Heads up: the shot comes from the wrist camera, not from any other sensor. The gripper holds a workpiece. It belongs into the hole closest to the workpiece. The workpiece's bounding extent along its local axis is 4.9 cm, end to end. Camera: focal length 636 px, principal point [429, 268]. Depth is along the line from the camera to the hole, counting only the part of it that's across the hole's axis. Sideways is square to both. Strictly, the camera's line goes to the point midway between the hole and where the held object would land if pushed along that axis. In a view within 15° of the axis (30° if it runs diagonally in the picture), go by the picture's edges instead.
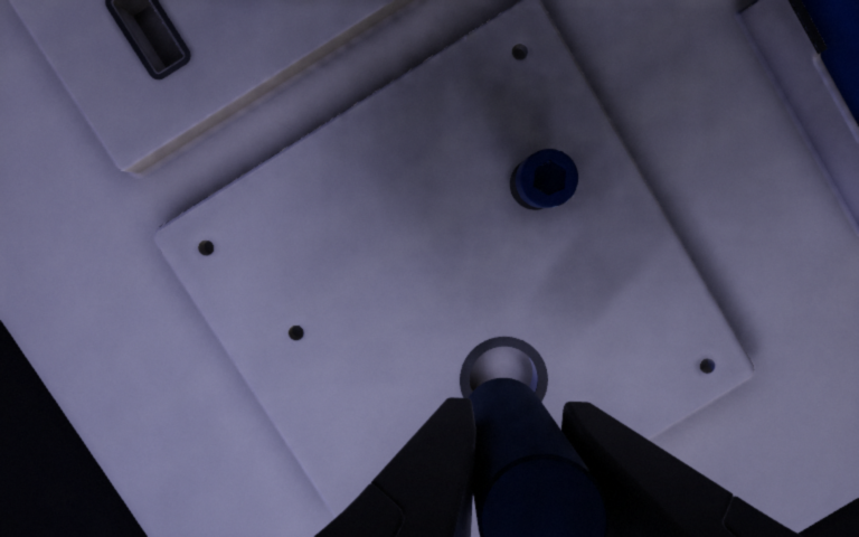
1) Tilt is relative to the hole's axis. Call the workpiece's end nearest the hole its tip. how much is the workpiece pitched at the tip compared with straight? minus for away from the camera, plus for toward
-3°
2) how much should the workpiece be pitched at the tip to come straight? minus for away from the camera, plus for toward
+3°
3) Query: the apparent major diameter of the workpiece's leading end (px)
81
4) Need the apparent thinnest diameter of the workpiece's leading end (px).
80
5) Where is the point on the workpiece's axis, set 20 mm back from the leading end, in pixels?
[515, 448]
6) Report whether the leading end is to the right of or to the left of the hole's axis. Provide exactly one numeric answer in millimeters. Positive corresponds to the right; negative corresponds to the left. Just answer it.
-3.7
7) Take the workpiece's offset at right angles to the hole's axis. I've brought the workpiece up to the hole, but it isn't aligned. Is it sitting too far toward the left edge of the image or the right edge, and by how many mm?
The left edge, 3.7 mm
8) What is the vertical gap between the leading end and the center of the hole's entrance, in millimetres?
32.4
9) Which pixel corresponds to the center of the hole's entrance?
[503, 380]
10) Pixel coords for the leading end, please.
[503, 417]
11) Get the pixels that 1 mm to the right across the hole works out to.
4.0
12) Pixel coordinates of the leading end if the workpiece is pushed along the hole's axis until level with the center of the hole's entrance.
[486, 377]
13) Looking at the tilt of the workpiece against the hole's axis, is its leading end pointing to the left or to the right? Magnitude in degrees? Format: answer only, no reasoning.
0°
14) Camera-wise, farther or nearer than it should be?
Nearer
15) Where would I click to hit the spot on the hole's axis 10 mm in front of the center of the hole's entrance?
[509, 390]
